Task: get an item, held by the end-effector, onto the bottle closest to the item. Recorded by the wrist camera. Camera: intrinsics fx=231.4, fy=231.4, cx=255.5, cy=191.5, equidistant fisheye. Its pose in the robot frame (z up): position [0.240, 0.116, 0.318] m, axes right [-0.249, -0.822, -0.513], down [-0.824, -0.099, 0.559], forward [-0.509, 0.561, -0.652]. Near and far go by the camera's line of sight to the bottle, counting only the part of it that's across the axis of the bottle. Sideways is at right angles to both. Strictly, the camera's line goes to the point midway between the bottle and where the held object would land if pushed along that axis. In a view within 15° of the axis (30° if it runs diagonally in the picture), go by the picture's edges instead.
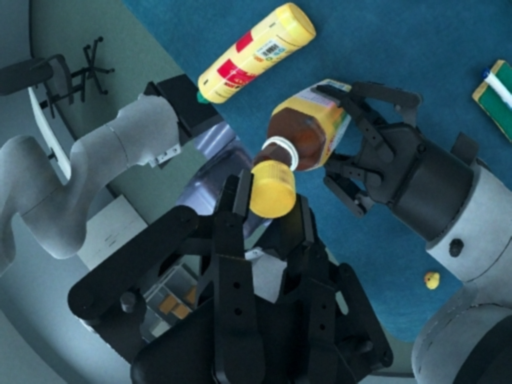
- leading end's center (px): (270, 180)
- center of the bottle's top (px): (266, 168)
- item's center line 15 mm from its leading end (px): (270, 195)
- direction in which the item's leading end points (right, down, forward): [0.07, -0.63, 0.78]
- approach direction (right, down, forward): [0.51, -0.56, 0.65]
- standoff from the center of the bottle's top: 12 mm
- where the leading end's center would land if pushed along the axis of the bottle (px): (279, 170)
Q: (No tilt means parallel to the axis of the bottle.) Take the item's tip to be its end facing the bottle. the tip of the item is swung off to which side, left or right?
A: left
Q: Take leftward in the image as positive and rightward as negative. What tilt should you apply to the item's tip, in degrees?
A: -21.4°
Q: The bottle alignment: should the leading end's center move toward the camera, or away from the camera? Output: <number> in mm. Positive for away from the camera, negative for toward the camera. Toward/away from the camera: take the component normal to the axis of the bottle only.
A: 7
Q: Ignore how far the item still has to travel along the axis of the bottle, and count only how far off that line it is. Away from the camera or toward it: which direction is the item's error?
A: Toward the camera.
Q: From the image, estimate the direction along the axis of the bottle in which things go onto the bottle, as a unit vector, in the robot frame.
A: [0.00, 0.00, -1.00]
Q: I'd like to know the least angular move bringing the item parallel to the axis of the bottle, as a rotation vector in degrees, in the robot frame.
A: [-26, 6, 0]
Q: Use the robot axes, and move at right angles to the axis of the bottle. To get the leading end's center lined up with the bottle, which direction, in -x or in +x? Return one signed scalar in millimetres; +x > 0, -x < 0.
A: 1
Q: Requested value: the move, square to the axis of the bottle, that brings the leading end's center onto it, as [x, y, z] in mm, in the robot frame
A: [1.0, 9.7, 0.0]
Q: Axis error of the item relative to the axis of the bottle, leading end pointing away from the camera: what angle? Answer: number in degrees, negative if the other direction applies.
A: 16.2
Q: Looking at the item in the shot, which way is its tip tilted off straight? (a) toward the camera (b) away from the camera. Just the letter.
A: b
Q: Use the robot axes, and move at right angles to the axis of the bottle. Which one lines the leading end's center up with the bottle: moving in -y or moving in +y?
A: +y
